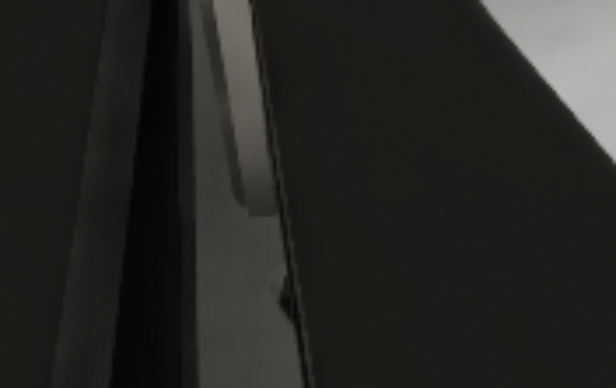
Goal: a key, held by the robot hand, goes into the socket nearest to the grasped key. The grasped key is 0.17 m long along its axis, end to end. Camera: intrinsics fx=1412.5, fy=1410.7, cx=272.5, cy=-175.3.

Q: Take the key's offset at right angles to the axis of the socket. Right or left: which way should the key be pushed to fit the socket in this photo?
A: It should be pushed to the right.
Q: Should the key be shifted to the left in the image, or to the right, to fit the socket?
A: It should be shifted to the right.
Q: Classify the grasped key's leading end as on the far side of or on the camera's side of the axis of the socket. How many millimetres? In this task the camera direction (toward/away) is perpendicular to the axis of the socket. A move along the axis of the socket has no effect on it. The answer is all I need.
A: 0.6 mm to the far side
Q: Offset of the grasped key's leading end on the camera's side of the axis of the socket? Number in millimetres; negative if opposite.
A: -0.6
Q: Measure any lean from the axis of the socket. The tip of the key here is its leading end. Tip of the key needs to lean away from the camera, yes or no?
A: No
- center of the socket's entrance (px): (322, 285)
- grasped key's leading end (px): (260, 194)
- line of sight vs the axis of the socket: 28 deg
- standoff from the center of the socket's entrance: 13.2 mm
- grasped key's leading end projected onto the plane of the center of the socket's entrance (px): (247, 260)
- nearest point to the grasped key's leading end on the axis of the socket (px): (340, 220)
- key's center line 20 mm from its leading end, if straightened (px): (283, 73)
